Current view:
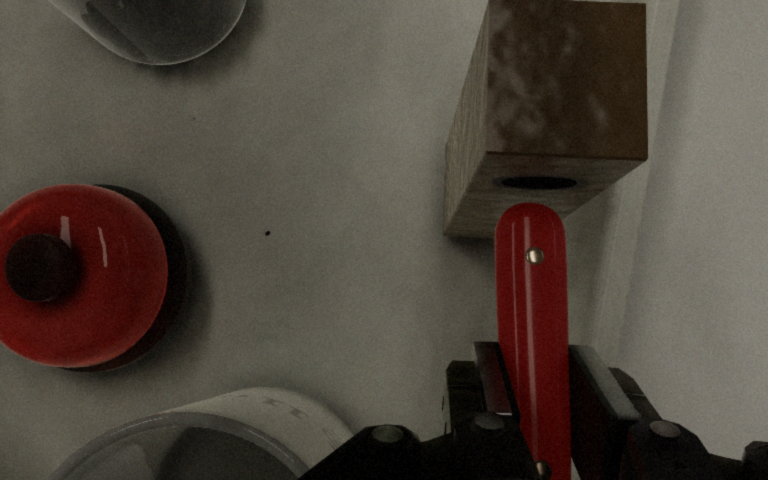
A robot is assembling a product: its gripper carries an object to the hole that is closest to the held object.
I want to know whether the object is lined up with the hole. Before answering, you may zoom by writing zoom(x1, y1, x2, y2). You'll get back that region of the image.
zoom(370, 130, 720, 480)
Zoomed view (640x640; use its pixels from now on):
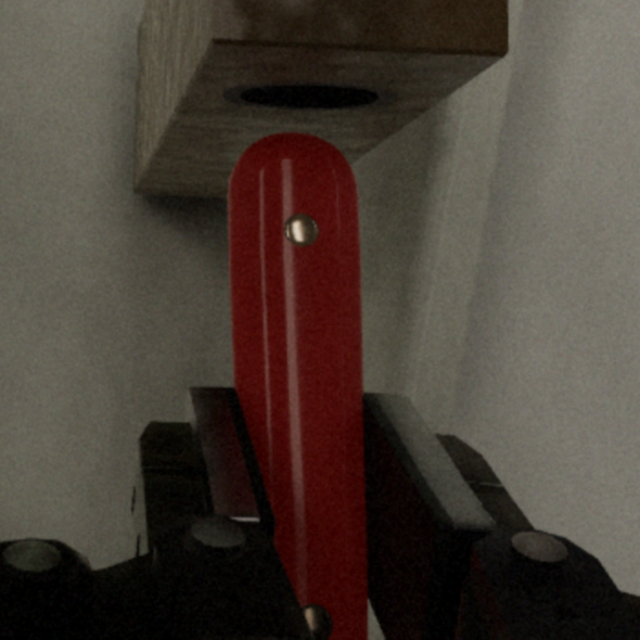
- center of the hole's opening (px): x=308, y=97
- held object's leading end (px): x=290, y=135
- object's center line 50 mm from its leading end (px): x=301, y=499
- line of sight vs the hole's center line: 76°
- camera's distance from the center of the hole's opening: 17.4 cm
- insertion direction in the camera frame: [0.05, -0.99, 0.15]
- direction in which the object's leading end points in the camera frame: [0.04, -0.95, 0.31]
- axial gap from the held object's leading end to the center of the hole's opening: 4.6 mm
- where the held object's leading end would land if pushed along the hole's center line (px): x=290, y=103
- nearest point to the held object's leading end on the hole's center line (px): x=308, y=129
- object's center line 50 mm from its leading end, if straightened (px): x=285, y=498
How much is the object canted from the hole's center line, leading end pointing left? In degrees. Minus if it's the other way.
2
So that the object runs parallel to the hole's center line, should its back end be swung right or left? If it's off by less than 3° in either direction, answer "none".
none
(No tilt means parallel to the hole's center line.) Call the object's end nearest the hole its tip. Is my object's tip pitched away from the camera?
Yes.
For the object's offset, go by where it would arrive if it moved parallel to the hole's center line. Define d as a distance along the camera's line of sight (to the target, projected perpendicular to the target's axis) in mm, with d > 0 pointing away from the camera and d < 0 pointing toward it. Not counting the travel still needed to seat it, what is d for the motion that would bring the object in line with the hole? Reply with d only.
-3.5
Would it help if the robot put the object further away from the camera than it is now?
No
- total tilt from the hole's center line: 10°
